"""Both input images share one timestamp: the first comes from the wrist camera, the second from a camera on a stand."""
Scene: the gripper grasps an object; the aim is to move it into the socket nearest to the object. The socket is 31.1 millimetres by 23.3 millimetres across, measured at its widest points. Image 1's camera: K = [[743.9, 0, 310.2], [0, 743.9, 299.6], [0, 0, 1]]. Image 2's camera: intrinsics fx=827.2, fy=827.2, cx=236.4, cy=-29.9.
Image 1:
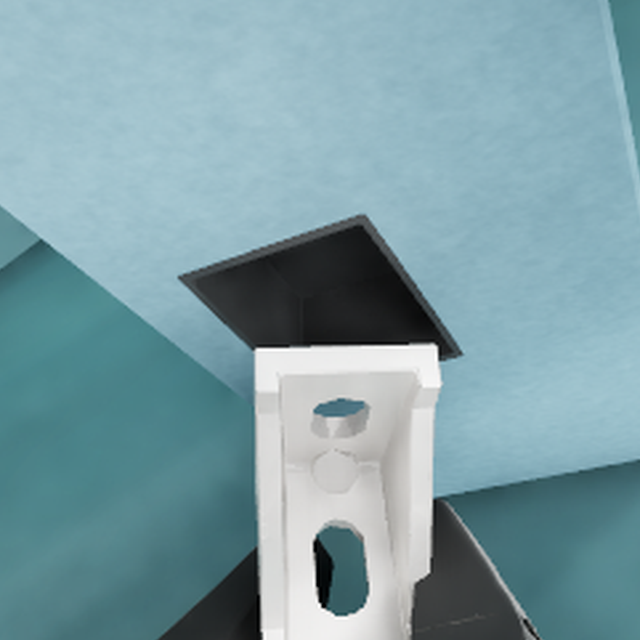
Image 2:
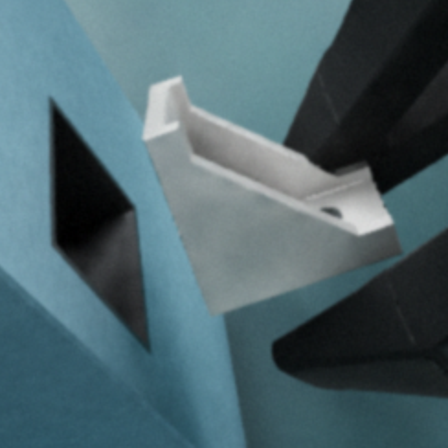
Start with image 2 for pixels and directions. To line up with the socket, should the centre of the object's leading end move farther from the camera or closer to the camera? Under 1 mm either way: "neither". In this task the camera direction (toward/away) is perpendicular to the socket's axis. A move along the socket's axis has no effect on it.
neither

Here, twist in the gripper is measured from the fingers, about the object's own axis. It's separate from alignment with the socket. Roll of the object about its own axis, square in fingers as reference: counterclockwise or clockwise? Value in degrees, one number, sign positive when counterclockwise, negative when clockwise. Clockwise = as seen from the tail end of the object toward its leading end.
-29

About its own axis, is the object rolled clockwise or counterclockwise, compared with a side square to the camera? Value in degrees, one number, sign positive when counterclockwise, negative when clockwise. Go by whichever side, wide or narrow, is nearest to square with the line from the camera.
27

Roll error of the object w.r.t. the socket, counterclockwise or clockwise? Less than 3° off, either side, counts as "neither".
clockwise

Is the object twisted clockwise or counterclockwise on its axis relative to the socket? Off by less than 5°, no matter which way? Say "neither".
clockwise

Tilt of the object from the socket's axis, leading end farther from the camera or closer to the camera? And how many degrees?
closer, 2°

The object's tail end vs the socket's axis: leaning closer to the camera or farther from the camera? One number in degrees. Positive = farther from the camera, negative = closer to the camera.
2
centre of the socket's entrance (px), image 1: (329, 320)
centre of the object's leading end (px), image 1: (336, 404)
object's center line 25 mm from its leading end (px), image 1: (355, 633)
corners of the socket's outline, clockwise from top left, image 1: (184, 282), (366, 221), (454, 353), (303, 391)
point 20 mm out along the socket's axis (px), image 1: (336, 469)
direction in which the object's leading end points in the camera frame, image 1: [-0.05, -0.84, 0.55]
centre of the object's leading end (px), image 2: (178, 195)
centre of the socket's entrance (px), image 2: (100, 225)
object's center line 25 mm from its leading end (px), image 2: (344, 141)
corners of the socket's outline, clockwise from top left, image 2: (53, 100), (133, 208), (147, 344), (55, 247)
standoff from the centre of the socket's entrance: 12.1 mm
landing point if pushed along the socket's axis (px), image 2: (99, 221)
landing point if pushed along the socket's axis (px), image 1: (332, 318)
